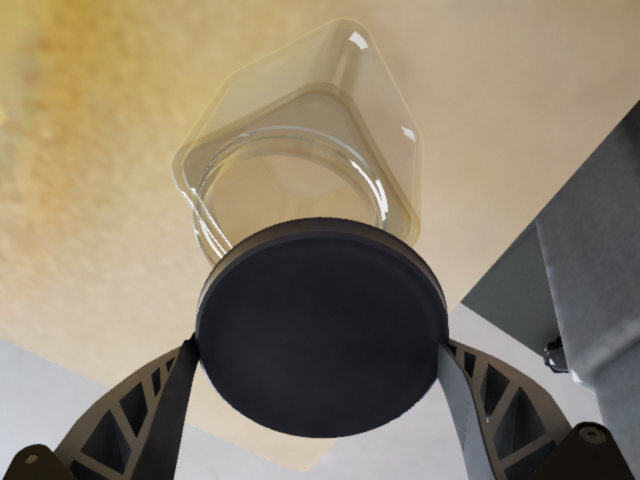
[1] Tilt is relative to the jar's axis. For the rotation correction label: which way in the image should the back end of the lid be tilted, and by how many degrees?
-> Left, 6°
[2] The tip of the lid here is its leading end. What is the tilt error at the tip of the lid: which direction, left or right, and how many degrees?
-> Left, 6°
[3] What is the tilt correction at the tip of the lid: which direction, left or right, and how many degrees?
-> Right, 6°
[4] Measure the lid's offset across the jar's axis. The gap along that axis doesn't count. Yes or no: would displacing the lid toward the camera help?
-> Yes
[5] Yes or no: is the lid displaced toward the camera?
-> No
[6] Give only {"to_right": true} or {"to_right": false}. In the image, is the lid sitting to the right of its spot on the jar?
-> {"to_right": true}
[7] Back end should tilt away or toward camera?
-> away
